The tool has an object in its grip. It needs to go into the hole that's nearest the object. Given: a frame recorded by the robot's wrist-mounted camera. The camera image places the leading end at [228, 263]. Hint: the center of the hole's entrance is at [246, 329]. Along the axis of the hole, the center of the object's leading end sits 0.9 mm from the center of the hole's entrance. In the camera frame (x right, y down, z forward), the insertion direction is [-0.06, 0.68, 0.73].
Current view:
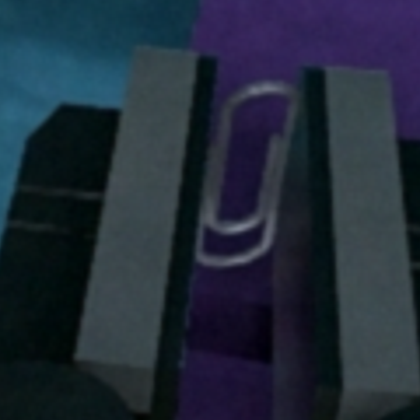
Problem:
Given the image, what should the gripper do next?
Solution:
Tilt the object's back end 10° further from the camera, pivoting on its leading end. Roll it 20° clockwise, as seen from its back end. Move the object 2.4 mm to the right and 6.6 mm nearer to the camera. Then slide it straight in.
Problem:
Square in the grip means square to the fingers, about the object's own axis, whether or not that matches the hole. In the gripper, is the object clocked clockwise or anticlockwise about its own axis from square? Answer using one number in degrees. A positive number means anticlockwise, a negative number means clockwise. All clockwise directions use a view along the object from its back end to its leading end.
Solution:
15
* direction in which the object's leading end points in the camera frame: [-0.06, 0.54, 0.84]
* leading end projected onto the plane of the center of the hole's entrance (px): [228, 269]
